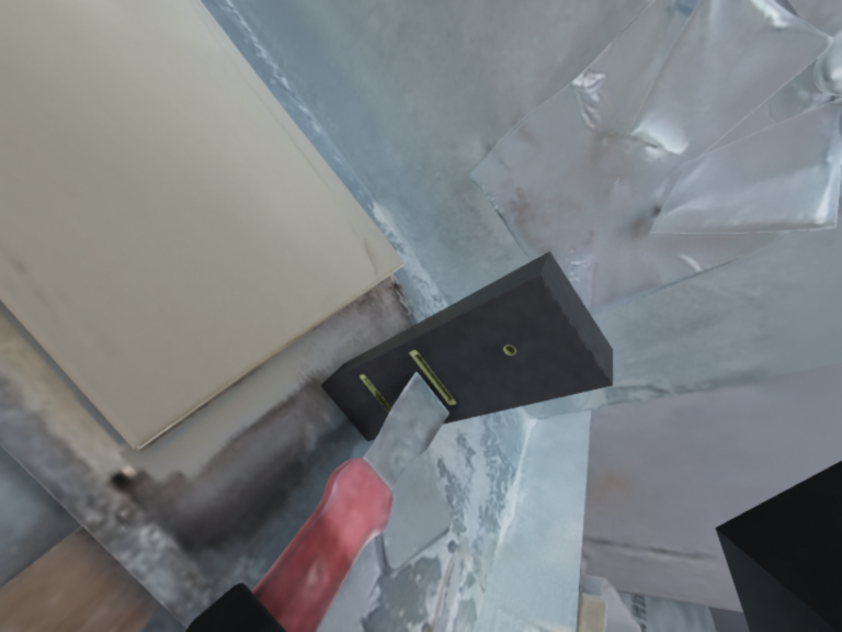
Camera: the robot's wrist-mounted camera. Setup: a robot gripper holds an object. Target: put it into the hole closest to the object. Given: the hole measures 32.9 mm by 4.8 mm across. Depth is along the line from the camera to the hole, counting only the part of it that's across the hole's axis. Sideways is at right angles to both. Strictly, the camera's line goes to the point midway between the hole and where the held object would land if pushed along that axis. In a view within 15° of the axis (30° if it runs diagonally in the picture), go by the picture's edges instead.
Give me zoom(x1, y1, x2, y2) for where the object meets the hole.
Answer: zoom(260, 280, 610, 630)
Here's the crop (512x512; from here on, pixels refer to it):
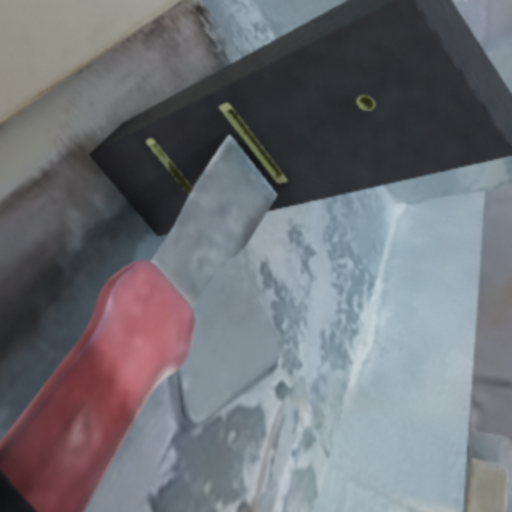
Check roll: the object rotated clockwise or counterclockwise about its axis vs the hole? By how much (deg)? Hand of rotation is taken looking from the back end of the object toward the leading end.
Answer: 3° counterclockwise
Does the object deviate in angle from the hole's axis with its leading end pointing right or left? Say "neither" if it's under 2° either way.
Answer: neither
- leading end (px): (253, 164)
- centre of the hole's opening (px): (253, 144)
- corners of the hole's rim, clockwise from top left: (223, 112), (231, 108), (283, 175), (274, 178)
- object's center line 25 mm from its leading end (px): (220, 213)
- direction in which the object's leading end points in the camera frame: [0.46, -0.47, 0.75]
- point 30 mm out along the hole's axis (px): (215, 201)
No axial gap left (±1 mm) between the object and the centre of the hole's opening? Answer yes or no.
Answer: no
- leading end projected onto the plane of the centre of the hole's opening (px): (259, 154)
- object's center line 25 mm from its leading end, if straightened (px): (221, 214)
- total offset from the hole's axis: 5.0 mm
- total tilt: 1°
